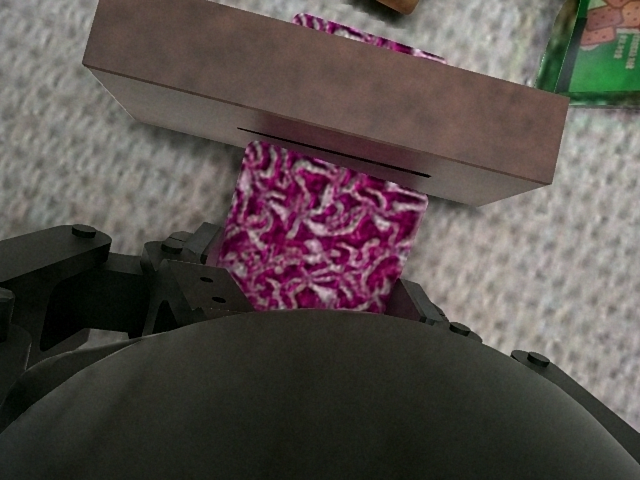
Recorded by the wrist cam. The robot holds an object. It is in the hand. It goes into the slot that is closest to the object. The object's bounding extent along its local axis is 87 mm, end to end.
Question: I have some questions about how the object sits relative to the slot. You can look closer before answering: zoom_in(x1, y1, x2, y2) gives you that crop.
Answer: zoom_in(190, 60, 550, 420)
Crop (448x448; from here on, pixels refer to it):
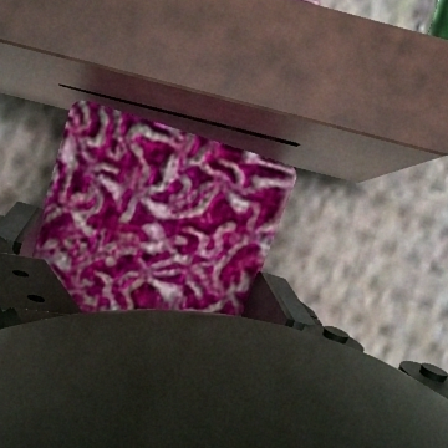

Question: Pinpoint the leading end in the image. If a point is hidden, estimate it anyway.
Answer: (188,132)

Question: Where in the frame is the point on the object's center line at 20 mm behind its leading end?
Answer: (163,210)

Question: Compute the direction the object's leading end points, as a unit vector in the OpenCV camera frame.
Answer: [0.30, -0.93, -0.22]

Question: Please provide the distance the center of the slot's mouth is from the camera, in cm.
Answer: 17.3 cm

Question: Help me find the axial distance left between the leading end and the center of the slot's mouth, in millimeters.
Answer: 3.7

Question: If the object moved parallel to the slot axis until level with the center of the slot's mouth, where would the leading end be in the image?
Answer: (191,117)

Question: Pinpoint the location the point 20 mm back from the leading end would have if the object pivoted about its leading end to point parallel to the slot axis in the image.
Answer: (169,213)

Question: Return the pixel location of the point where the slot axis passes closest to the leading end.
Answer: (176,129)

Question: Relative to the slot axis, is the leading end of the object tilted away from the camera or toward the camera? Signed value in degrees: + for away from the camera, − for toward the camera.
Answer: -16.6

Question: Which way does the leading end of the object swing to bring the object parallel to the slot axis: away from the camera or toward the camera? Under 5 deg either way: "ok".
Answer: Away

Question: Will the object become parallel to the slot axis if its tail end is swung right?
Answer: Yes
